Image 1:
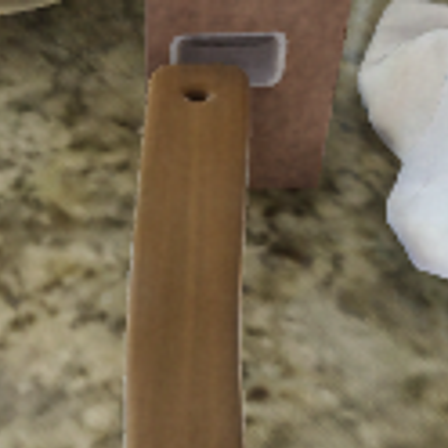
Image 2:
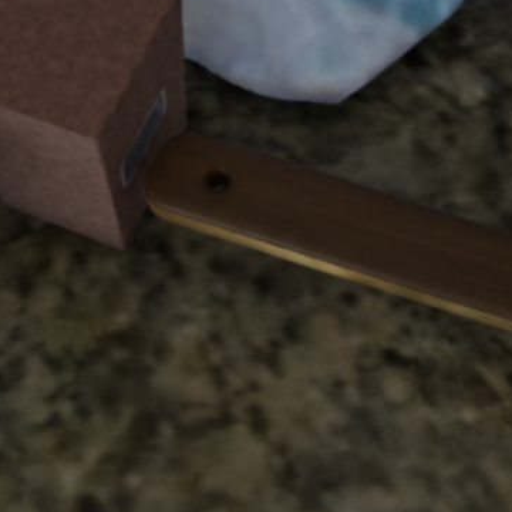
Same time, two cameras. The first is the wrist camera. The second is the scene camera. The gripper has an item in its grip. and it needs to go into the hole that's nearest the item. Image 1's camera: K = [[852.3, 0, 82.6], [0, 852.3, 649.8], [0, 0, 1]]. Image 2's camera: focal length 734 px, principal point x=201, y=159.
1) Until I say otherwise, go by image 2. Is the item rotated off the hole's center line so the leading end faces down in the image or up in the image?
down

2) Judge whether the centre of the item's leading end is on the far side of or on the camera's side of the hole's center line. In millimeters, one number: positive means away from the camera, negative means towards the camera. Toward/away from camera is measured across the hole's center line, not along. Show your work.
Image 2: leading end at x=154, y=168, hole at x=144, y=137
Image 1: leading end at x=198, y=81, hole at x=227, y=61
Let g be the gap along the axis, d the offset away from image 2's camera, and s the offset downward in image 2
s ≈ 6.9 mm
In image 2 it looks 5.3 mm out along the axis: 0.96 g + 0.27 d = 5.3
In image 1 it looks 3.4 mm out along the axis: 0.47 g + 0.82 d + 0.32 s = 3.4
Solving: g = 6.1 mm, d = -2.0 mm
Answer: -2.0

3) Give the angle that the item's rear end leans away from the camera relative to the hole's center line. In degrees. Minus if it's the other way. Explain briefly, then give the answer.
If it were straight, the item would be seen about 76° from end-on
It's seen about 70° from end-on
Its rear end leans 76 - 70 = 6° towards the camera, so its leading end points away from the camera
Answer: -6

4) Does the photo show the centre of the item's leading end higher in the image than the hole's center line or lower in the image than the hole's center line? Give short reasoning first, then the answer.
Leading end at x=154, y=168, hole at x=144, y=137
Gap along the axis ≈ 6.0 mm
Pushed straight in, it lands at x=134, y=160
Its miss has a component of 25.1 px down in the image
Scale that way ≈ 3.64 px/mm
Offset = 25.1 / 3.64 = 6.9 mm
Answer: lower
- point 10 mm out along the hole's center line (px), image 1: x=227, y=83
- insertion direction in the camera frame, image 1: [0.07, -0.89, 0.46]
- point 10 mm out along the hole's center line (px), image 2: x=177, y=149
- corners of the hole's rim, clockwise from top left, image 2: x=162, y=90, x=164, y=112, x=126, y=185, x=122, y=165
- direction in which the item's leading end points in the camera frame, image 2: [-0.91, -0.28, 0.29]
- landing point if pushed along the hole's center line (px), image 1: x=198, y=67
